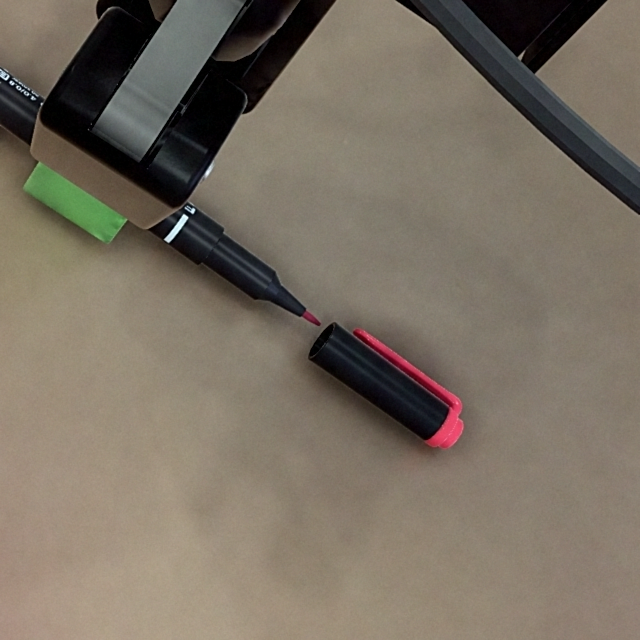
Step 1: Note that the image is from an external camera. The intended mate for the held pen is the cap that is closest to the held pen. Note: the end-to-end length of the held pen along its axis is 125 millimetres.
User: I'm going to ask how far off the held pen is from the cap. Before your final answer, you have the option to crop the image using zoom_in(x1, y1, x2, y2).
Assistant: zoom_in(220, 240, 380, 400)
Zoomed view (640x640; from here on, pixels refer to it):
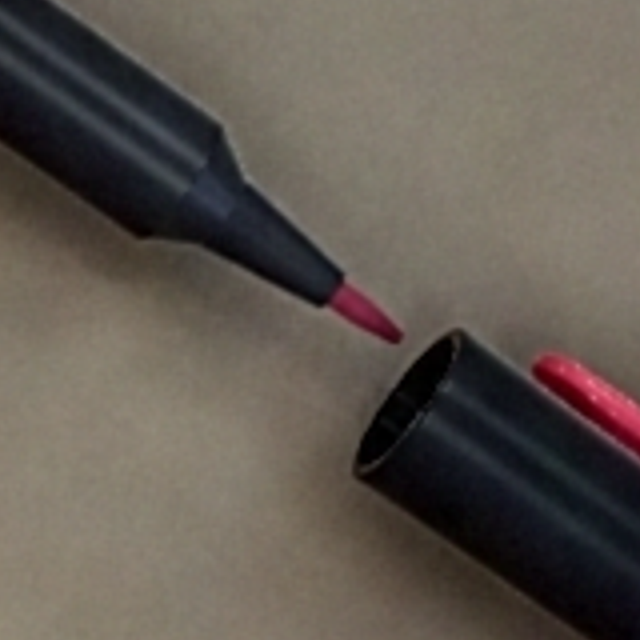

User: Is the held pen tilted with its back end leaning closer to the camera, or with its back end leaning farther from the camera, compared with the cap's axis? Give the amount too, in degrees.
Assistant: closer, 0.5°

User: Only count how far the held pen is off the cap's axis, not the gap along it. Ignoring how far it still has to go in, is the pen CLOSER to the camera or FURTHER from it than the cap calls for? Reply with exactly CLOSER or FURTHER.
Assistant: FURTHER

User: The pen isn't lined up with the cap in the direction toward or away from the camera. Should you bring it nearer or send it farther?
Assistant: Nearer

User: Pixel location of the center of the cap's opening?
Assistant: x=406, y=402

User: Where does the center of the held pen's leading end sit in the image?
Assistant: x=402, y=341

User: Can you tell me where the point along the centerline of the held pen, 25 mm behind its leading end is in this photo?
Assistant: x=57, y=93

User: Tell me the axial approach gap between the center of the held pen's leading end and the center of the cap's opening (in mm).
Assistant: 1.8 mm

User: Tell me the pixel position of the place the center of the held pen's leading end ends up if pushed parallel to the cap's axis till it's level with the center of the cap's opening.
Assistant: x=426, y=358

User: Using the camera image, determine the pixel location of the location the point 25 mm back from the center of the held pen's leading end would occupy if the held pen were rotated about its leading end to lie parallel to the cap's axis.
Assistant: x=57, y=91

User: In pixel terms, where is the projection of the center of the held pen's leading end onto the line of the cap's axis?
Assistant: x=382, y=384
